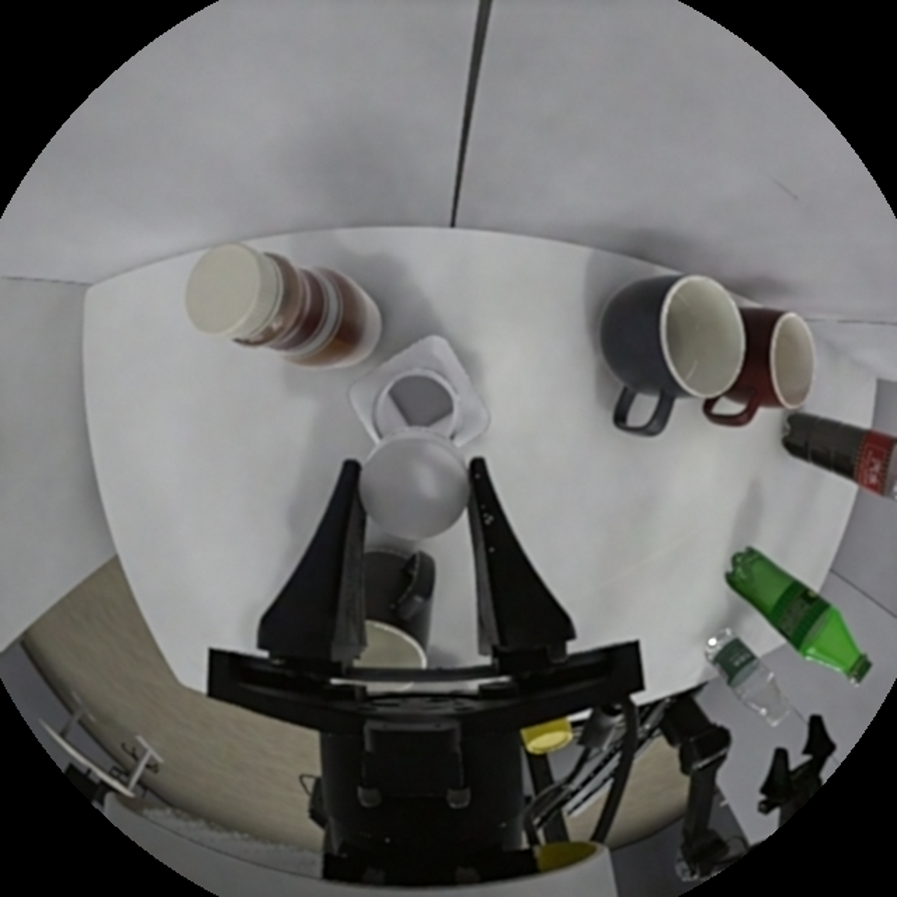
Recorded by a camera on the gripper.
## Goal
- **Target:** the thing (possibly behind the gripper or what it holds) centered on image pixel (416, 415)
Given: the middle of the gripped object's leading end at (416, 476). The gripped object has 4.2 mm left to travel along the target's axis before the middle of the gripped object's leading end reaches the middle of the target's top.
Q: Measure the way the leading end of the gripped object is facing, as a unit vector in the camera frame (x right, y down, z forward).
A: [-0.04, -0.27, 0.96]
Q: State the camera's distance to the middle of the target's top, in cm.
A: 13.9 cm
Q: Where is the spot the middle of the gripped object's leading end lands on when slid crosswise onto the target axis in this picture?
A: (415, 416)
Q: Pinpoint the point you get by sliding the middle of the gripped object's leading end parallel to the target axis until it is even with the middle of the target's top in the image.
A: (416, 473)
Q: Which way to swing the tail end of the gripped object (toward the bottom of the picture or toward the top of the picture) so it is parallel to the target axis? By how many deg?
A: up, 1°
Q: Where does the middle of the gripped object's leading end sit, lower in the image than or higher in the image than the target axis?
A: lower
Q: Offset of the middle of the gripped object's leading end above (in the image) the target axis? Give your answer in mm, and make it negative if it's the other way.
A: -24.4
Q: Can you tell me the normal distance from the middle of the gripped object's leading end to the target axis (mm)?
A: 24.4 mm
